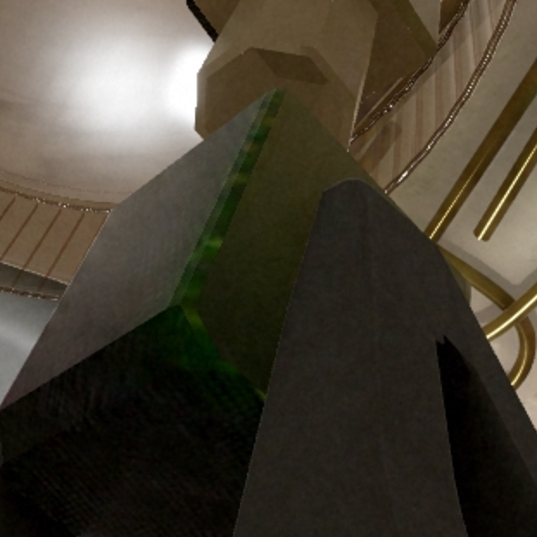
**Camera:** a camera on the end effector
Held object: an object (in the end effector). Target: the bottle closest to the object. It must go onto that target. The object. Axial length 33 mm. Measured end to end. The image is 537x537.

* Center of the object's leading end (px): (283, 253)
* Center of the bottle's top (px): (272, 115)
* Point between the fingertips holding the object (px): (250, 272)
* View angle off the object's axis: 40°
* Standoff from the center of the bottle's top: 0.0294 m
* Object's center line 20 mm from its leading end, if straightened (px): (243, 387)
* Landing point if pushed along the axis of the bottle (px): (323, 122)
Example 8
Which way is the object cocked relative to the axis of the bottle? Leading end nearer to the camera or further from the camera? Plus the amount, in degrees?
1° nearer
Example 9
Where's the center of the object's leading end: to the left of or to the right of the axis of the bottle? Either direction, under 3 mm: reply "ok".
Right
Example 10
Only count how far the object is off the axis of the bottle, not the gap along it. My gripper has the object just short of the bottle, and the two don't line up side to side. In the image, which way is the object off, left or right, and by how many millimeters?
Right, 6.8 mm
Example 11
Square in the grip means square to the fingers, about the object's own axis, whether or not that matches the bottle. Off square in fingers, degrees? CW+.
-6°
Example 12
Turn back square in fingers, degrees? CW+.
+6°
